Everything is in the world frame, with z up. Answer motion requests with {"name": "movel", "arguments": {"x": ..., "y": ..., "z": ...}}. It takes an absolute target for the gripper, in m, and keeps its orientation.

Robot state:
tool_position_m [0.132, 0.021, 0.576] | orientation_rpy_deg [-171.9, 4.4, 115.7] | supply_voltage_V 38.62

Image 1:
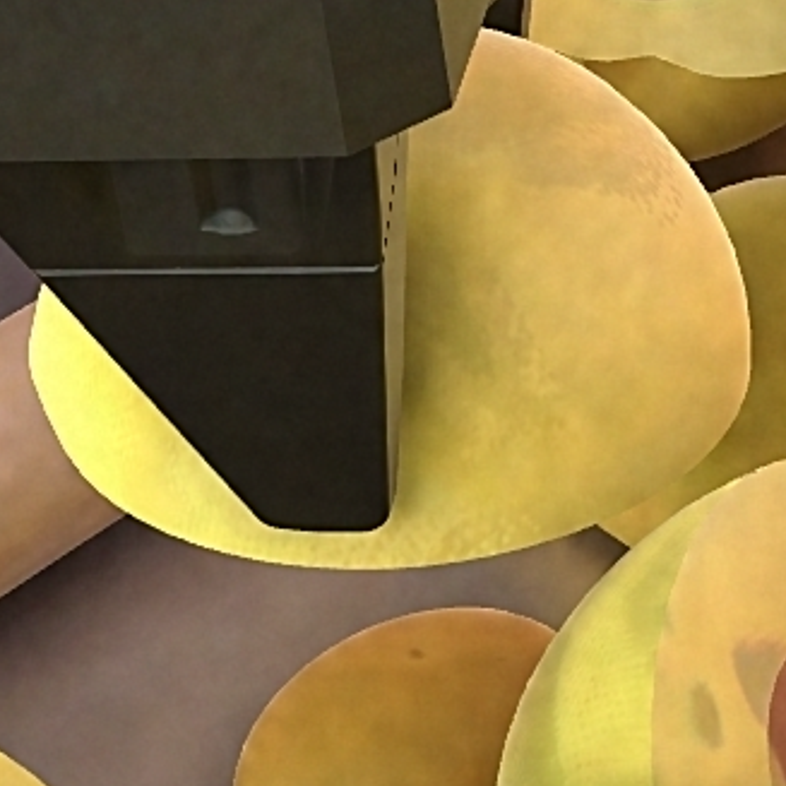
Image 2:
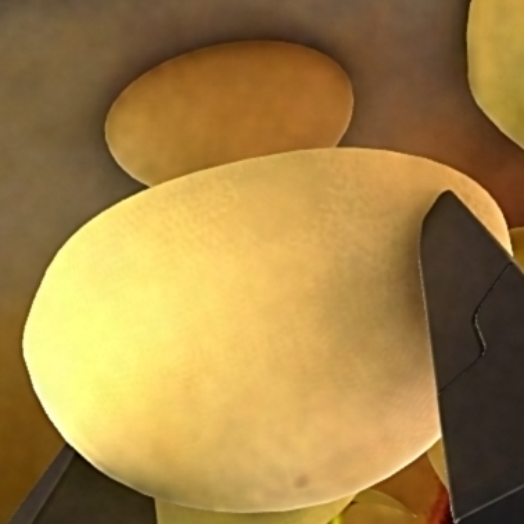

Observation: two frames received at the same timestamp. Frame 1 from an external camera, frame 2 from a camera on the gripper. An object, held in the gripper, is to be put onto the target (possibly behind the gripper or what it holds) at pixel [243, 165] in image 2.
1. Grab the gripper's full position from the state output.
[0.132, 0.021, 0.576]
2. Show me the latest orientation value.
[-171.9, 4.4, 115.7]
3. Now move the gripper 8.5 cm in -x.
{"name": "movel", "arguments": {"x": 0.047, "y": 0.021, "z": 0.576}}
